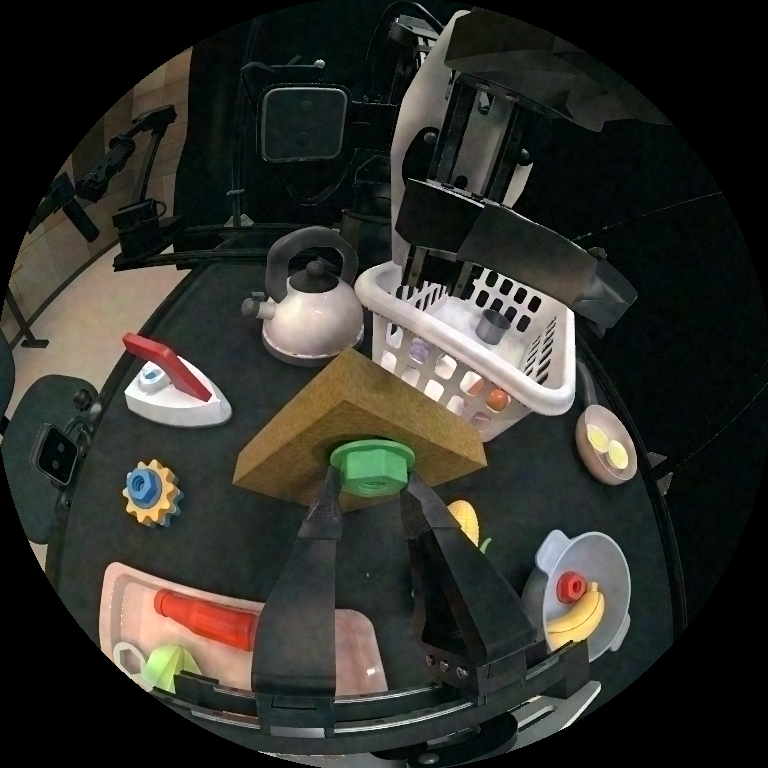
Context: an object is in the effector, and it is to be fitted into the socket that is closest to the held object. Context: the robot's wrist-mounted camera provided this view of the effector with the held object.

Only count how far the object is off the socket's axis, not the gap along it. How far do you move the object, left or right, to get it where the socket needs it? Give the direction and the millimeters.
5 mm left
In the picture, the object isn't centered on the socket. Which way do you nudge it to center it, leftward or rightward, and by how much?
Leftward, 5 mm
